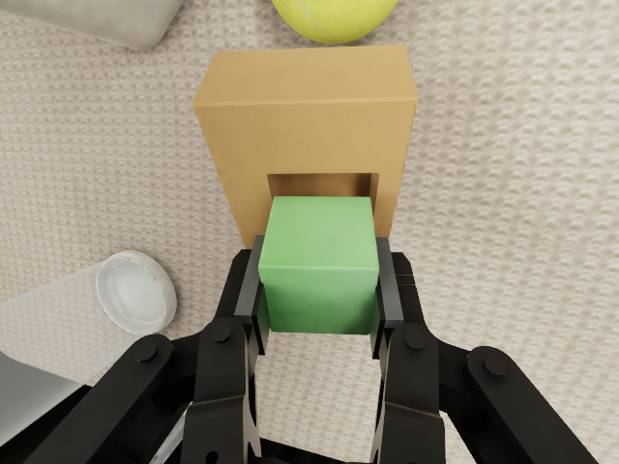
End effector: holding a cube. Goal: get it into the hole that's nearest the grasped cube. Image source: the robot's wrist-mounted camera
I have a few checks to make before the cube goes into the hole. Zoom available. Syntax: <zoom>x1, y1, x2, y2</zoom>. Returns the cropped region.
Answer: <zoom>210, 150, 460, 400</zoom>
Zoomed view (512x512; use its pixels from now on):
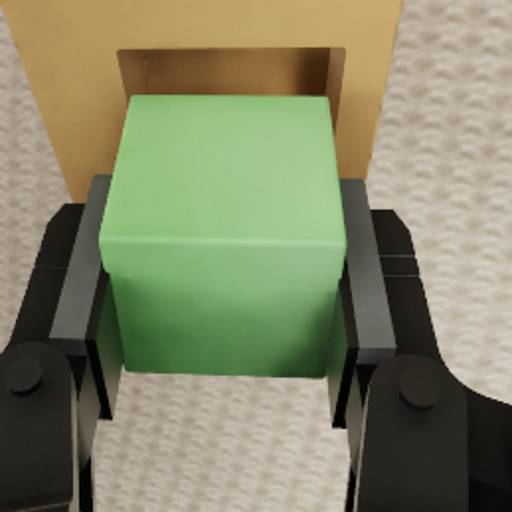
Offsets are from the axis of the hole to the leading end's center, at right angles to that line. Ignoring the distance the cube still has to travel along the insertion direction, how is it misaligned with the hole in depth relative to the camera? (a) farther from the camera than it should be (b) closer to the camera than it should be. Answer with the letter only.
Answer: a
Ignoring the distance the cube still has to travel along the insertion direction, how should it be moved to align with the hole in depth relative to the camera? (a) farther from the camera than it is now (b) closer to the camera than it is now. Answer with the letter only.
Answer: b
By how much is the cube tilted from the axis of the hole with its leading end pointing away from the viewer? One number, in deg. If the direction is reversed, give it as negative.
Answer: +10.1
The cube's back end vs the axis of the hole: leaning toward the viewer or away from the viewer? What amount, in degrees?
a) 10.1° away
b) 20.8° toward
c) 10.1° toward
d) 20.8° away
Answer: c
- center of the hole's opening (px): (232, 124)
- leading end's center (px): (229, 167)
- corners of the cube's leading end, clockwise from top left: (130, 92), (328, 94), (314, 230), (147, 227)
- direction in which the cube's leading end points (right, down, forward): [0.06, -0.67, 0.74]
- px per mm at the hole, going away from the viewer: 3.3
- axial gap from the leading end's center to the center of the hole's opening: 7.6 mm
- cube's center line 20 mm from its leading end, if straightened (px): (226, 254)
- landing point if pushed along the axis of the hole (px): (230, 137)
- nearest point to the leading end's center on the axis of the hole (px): (231, 154)
